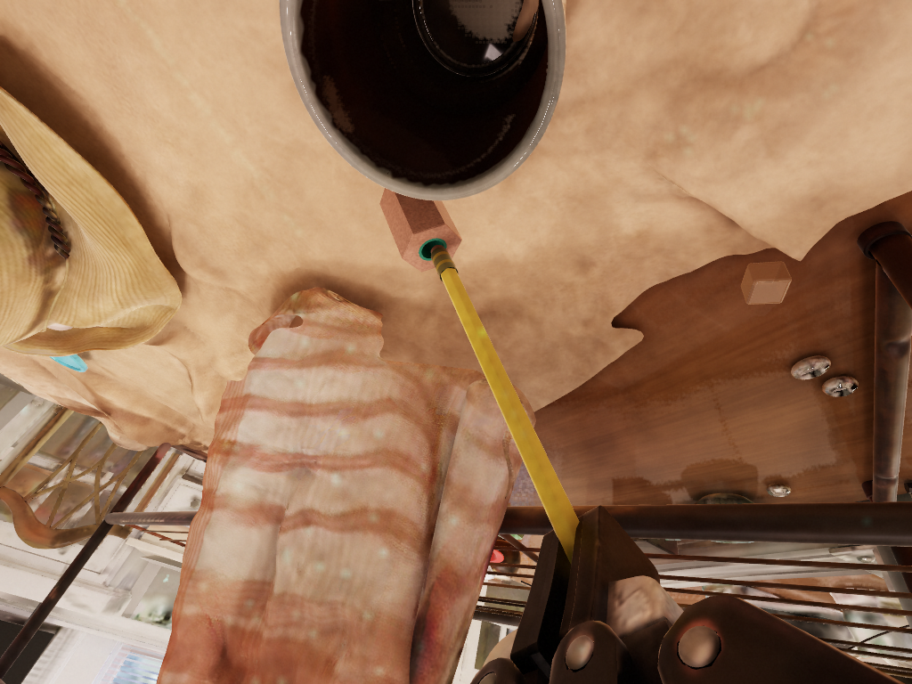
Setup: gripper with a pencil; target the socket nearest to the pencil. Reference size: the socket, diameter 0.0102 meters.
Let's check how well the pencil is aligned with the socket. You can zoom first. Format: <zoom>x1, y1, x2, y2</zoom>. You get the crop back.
<zoom>390, 210, 490, 310</zoom>
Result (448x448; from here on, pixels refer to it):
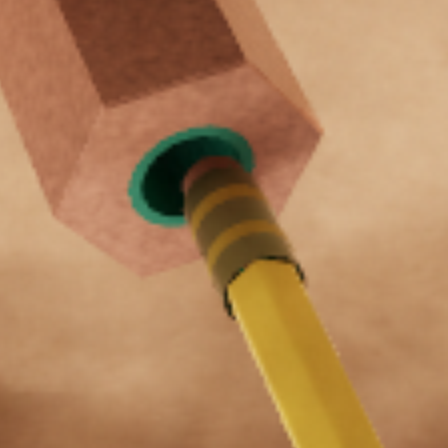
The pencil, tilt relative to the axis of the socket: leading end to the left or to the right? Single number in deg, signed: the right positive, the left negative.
0
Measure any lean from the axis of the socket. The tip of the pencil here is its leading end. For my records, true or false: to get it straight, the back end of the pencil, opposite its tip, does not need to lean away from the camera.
False
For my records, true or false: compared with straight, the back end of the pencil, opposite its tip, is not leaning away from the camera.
True
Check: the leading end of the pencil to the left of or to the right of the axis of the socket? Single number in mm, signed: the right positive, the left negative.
1.7
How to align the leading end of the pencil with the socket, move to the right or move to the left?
left
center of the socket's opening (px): [191, 177]
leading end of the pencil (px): [211, 177]
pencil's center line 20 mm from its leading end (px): [271, 307]
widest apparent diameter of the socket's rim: 107 px
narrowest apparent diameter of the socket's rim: 74 px
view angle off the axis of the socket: 48°
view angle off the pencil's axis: 39°
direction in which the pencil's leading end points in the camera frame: [-0.30, -0.72, 0.63]
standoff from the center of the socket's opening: 1.2 mm
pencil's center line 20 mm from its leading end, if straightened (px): [283, 328]
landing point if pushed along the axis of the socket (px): [207, 169]
